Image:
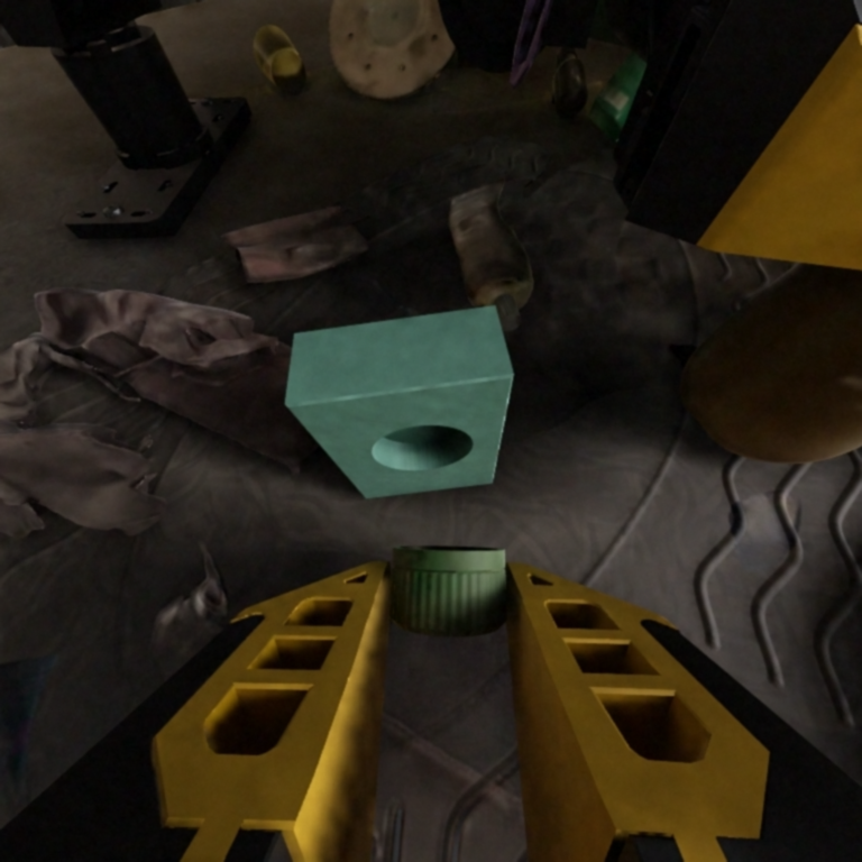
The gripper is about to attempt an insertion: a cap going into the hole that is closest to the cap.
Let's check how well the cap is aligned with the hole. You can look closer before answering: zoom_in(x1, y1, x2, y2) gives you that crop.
zoom_in(260, 380, 610, 730)
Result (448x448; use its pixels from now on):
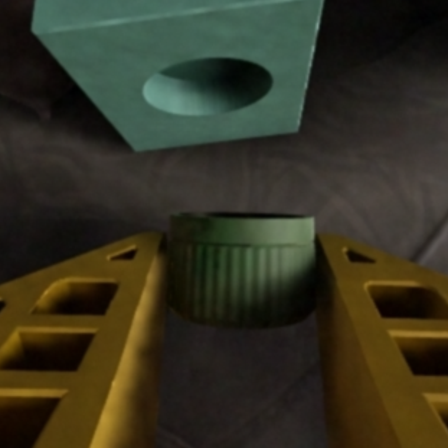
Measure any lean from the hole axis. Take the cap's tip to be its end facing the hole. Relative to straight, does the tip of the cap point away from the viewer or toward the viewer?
toward
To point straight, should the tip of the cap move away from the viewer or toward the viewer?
away
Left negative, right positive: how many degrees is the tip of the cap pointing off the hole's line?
6.9°
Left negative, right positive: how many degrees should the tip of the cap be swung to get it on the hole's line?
-6.9°
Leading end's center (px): x=240, y=215
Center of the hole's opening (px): x=208, y=90
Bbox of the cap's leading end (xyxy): [169, 211, 312, 219]
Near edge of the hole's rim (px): x=204, y=58
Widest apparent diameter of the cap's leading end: 143 px
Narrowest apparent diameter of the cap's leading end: 6 px
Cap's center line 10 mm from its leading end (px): x=240, y=269
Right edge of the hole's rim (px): x=273, y=83
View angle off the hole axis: 64.4 deg
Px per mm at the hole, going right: 4.3
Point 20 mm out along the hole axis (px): x=216, y=175
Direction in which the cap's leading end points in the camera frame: [0.02, -0.96, 0.29]
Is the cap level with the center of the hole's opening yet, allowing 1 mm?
No
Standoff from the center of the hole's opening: 28.6 mm
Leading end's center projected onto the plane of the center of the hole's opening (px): x=226, y=87
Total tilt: 13.9 deg
